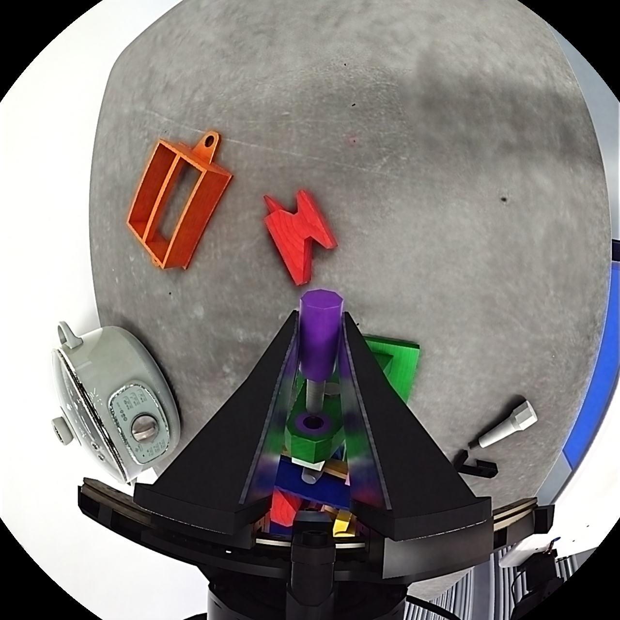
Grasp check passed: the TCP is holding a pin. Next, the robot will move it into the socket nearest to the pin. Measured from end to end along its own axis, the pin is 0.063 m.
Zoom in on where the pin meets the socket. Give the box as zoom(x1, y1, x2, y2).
zoom(260, 350, 370, 460)
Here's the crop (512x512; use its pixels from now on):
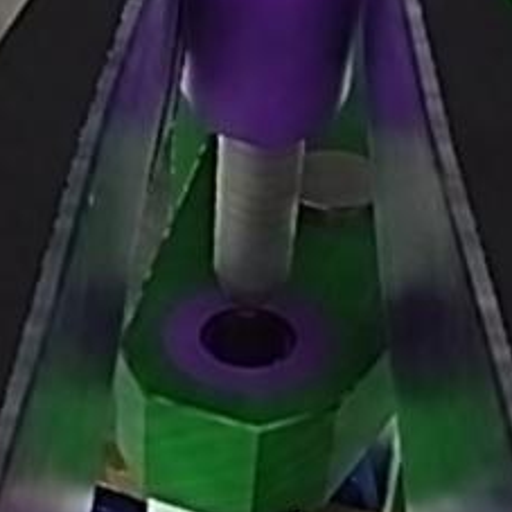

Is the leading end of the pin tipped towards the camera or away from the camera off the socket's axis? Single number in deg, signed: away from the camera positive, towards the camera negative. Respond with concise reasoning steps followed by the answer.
If it were straight, the pin would be seen about 53° from end-on
It's seen about 37° from end-on
Its back end leans 53 - 37 = 16° towards the camera, so its leading end points away from the camera
=> 16

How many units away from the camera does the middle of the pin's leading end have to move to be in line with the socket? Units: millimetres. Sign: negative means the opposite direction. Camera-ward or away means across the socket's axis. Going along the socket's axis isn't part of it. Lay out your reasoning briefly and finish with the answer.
Leading end at (250, 286), socket at (248, 337)
Gap along the axis ≈ 4.3 mm
Pushed straight in, it lands at (248, 317)
Its miss has a component of 20.4 px away from the camera
Scale that way ≈ 5.71 px/mm
Offset = 20.4 / 5.71 = 3.6 mm
=> -3.6

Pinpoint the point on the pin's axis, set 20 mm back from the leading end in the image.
(260, 160)

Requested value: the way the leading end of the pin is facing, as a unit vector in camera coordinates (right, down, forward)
[-0.04, 0.86, 0.50]

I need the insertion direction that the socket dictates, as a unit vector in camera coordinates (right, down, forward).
[-0.04, 0.97, 0.25]

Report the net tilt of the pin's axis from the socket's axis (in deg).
16
